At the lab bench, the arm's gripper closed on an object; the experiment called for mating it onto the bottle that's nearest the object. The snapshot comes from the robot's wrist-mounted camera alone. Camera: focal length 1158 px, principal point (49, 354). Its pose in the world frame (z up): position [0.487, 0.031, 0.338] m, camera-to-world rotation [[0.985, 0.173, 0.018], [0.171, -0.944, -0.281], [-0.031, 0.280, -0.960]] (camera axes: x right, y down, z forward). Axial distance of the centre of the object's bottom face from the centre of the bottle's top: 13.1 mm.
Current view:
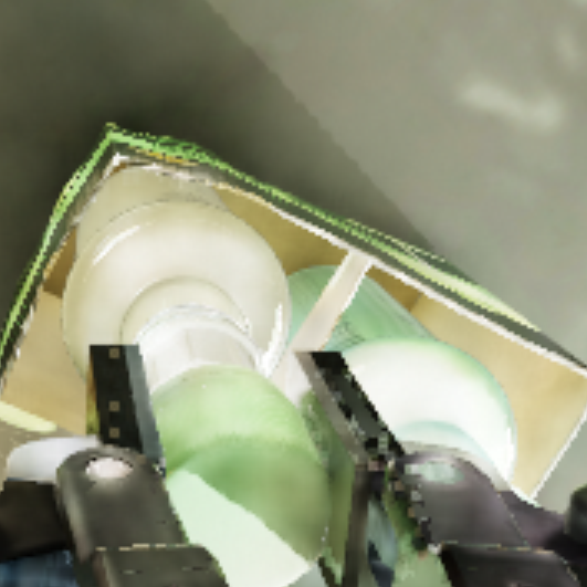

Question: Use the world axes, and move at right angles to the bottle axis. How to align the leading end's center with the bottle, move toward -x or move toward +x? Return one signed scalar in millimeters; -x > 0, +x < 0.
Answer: -0.6
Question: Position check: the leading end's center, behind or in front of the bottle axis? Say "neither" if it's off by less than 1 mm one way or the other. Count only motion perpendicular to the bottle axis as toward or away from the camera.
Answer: in front
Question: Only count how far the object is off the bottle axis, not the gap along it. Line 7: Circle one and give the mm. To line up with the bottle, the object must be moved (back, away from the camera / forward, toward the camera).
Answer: Back, away from the camera, 1.5 mm
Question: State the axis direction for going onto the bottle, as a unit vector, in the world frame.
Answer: [0.00, 0.00, -1.00]
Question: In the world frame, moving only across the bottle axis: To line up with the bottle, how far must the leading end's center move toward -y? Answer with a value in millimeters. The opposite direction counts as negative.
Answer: 1.4
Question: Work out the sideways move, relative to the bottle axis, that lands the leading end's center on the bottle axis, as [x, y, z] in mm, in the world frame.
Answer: [0.6, -1.4, 0.0]
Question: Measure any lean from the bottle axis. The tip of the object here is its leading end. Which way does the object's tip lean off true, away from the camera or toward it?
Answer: Toward
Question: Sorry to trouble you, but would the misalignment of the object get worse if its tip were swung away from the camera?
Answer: No
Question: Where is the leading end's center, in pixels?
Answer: (214, 440)
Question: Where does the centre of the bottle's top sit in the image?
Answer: (207, 420)
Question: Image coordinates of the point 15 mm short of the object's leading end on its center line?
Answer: (230, 492)
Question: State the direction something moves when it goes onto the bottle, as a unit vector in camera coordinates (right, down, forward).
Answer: [0.03, -0.28, 0.96]
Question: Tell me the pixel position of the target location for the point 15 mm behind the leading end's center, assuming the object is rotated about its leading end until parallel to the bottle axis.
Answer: (226, 480)
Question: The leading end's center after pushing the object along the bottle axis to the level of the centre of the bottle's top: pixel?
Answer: (205, 411)
